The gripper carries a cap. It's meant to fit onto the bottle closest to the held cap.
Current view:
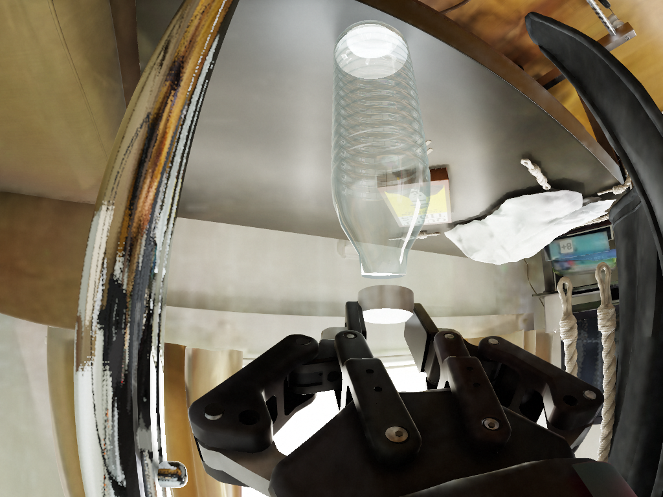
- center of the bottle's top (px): (383, 275)
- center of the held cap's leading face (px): (385, 294)
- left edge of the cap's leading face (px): (357, 294)
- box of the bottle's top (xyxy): [361, 271, 406, 279]
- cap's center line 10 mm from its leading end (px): (385, 313)
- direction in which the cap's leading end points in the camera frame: [0.06, -0.89, 0.46]
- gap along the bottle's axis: 12 mm
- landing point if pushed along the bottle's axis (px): (385, 273)
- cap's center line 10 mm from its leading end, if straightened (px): (385, 313)
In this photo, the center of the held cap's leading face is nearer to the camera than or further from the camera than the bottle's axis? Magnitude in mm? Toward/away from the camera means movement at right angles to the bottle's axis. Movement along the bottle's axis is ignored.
Hard to tell from this view: somewhere between 14 mm nearer and 0 mm. I'd look again from closer, or from another side.
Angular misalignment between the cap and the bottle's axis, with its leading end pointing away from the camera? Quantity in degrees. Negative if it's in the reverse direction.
13
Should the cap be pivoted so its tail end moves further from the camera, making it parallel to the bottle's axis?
yes
